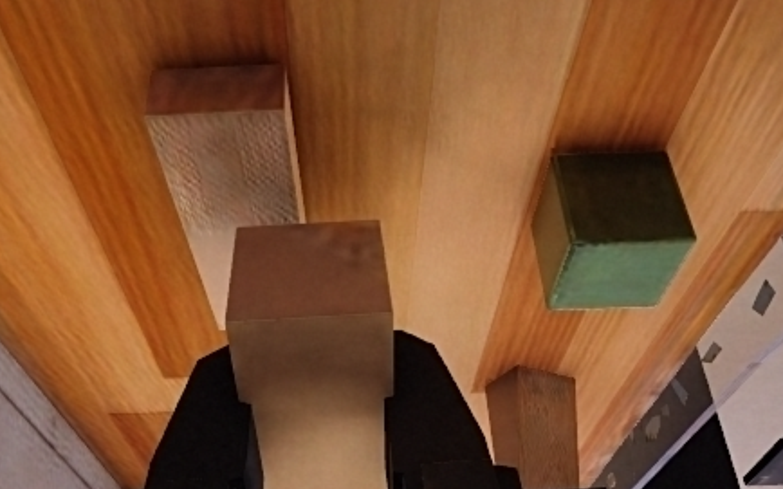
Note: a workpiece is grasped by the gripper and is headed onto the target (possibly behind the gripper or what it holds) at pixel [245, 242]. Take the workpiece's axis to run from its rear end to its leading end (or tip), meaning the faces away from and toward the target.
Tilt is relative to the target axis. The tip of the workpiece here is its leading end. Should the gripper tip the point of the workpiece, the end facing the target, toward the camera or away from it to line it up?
Toward the camera

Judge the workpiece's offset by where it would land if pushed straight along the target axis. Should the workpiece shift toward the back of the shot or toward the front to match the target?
Toward the back

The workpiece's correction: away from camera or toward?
Away from the camera.

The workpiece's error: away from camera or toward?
Toward the camera.

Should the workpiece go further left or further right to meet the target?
left

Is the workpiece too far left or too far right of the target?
right

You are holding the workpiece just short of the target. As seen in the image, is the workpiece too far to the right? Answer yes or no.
Yes
